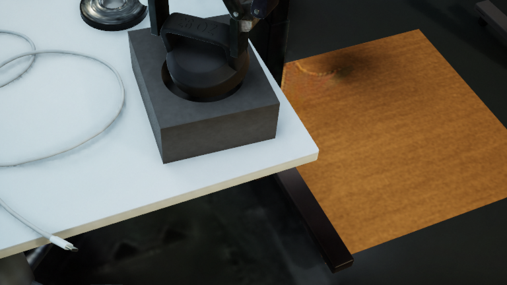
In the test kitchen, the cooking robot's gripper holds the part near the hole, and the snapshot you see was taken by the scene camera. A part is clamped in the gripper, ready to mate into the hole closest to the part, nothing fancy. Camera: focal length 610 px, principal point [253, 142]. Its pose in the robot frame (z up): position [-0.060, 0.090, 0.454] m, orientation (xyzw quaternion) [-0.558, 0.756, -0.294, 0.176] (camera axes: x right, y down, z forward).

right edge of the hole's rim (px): [245, 72]
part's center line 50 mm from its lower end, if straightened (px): [210, 21]

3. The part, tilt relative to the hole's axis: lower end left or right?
right
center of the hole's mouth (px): [203, 72]

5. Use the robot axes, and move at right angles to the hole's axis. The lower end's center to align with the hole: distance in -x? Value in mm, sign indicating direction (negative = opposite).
-1.3
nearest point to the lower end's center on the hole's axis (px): [203, 64]

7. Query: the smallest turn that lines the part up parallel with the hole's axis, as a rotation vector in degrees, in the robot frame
[14, 6, 0]

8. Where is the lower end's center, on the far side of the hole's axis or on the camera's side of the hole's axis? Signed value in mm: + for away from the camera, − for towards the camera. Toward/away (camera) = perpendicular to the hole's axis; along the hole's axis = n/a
0.3
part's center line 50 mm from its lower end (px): [198, 29]
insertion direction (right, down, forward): [-0.06, 0.64, 0.77]

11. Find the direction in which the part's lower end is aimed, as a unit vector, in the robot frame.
[0.11, -0.25, -0.96]
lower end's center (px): [209, 64]

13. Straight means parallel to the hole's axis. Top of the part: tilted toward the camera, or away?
Toward

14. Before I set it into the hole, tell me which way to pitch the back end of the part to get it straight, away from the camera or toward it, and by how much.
Away from the camera by 10°
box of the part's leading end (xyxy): [170, 32, 249, 97]

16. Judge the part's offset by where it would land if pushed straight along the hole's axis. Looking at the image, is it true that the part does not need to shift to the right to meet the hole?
Yes
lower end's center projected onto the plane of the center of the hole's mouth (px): [209, 71]
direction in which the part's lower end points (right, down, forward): [0.14, 0.49, 0.86]
